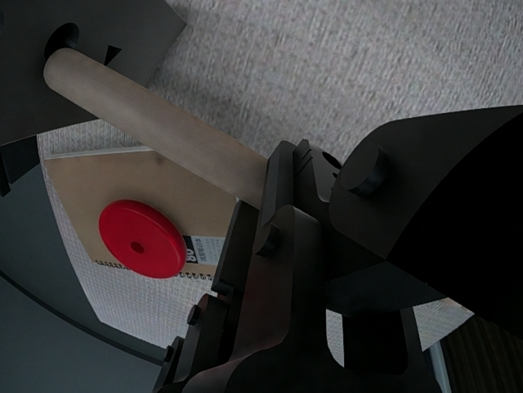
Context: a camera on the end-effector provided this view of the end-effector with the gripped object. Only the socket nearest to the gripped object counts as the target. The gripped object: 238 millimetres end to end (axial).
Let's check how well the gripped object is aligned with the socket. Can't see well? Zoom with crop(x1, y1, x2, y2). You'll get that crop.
crop(0, 0, 170, 170)
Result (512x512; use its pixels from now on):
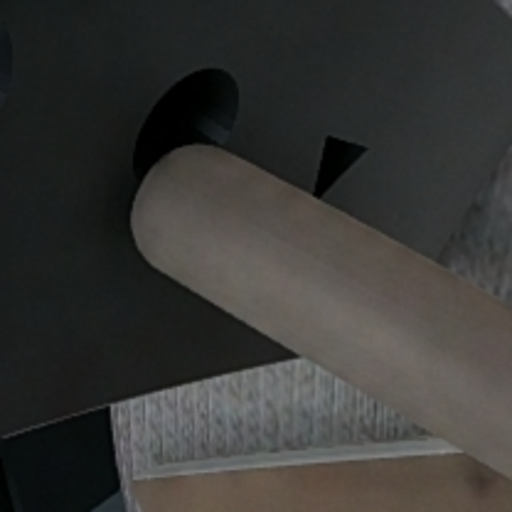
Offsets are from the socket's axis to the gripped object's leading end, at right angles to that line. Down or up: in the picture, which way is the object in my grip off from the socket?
down
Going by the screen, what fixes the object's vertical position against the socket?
Bring it higher
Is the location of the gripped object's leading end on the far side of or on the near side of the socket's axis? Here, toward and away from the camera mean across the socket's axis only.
far side
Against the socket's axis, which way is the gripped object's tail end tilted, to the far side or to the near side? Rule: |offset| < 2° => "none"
none
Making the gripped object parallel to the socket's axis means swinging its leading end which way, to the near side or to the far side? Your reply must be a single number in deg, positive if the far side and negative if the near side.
-1
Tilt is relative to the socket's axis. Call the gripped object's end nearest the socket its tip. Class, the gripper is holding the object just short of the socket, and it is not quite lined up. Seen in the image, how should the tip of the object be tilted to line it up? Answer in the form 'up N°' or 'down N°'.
up 6°
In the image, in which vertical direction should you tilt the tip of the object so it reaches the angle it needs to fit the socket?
Up
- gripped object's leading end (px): x=163, y=193
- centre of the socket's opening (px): x=187, y=132
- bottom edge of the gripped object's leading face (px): x=136, y=242
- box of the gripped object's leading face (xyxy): [123, 142, 201, 244]
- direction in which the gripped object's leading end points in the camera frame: [-0.85, -0.47, -0.22]
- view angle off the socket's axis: 49°
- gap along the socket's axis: 2 mm
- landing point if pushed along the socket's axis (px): x=155, y=188
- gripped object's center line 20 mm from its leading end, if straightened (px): x=270, y=271
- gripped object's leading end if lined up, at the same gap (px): x=195, y=137
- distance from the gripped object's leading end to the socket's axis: 7 mm
